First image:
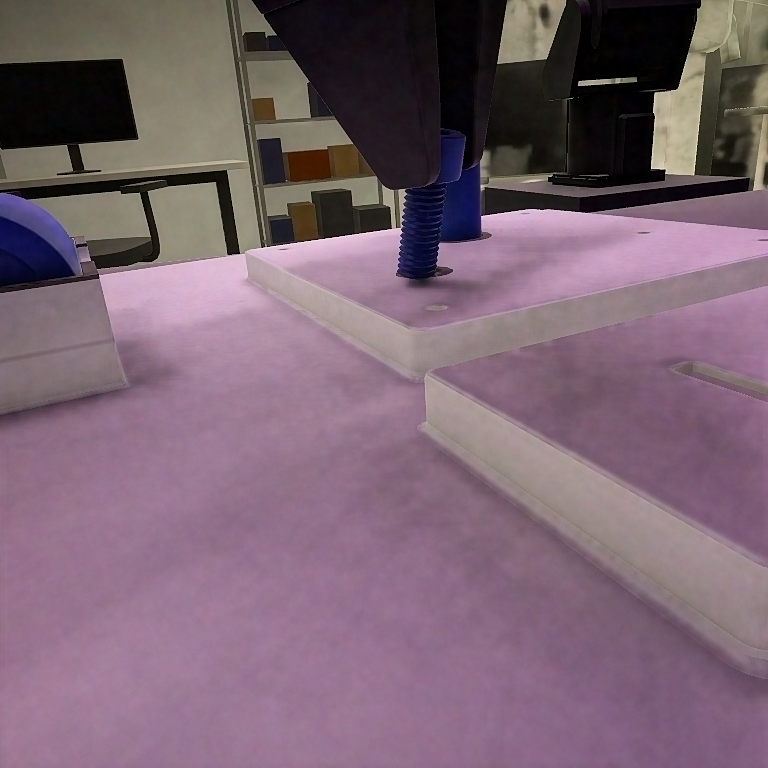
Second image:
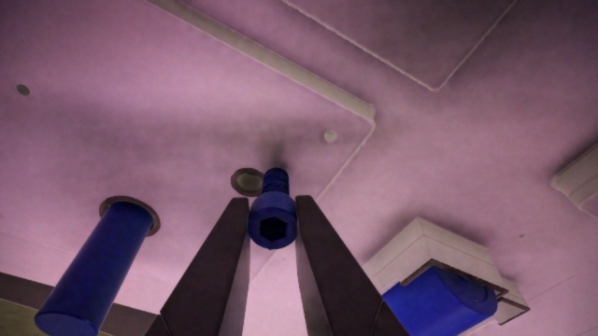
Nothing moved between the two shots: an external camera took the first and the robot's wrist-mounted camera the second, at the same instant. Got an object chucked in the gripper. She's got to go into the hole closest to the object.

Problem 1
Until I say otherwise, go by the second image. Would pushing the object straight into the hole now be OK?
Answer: Not yet. Swing the object's rear end 13° away from the camera, pivoting on its leading end. Shift the object 0.0083 m left and 0.0054 m away from the camera. Then push it straight in.
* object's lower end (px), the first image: (416, 273)
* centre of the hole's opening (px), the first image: (424, 271)
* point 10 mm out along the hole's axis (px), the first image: (422, 227)
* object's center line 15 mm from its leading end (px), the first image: (424, 202)
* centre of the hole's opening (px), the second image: (249, 183)
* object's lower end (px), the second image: (276, 178)
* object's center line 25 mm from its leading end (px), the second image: (272, 221)
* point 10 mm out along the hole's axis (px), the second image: (245, 203)
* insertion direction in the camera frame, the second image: [0.02, -0.60, 0.80]
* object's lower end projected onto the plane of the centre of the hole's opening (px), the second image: (276, 174)
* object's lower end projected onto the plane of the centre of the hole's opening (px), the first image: (416, 281)
